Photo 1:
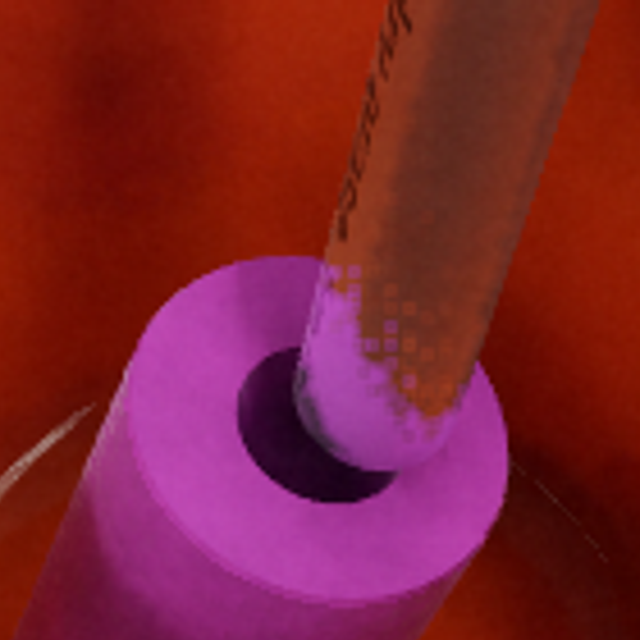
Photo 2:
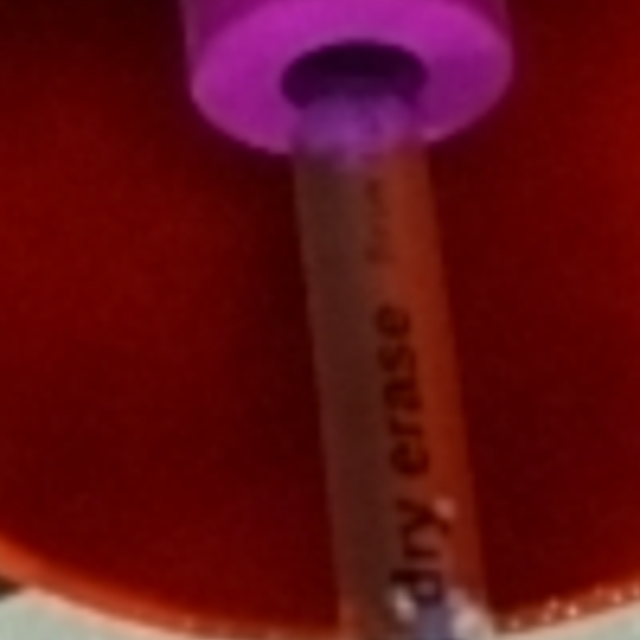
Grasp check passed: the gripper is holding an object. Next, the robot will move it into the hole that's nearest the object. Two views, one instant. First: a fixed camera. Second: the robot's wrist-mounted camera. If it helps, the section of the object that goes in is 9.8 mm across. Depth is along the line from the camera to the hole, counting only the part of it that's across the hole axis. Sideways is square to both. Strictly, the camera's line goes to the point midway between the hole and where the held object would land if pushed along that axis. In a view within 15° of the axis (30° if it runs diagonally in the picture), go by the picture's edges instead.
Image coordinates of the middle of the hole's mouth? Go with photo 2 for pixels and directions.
(353, 79)

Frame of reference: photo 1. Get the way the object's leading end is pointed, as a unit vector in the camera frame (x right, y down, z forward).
[-0.25, 0.33, 0.91]

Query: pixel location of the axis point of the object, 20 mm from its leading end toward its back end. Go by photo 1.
(426, 227)

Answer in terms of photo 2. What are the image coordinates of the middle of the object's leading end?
(354, 125)

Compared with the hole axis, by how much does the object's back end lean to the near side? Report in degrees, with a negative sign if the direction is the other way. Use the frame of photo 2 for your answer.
8

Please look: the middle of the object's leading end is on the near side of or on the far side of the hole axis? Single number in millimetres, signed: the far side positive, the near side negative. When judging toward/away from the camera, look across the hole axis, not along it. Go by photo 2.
2.5

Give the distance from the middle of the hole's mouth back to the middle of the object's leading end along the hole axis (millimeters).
2.5

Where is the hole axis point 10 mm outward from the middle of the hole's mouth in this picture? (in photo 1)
(370, 339)

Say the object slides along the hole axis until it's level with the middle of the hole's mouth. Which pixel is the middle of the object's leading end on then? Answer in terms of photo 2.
(351, 96)

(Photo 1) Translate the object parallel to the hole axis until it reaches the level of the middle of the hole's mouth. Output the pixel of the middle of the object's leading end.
(363, 423)

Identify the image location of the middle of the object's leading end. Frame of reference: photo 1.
(375, 402)

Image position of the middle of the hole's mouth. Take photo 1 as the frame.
(323, 424)

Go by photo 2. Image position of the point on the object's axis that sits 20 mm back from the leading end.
(383, 344)

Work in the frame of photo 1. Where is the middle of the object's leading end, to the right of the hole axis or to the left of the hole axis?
Right
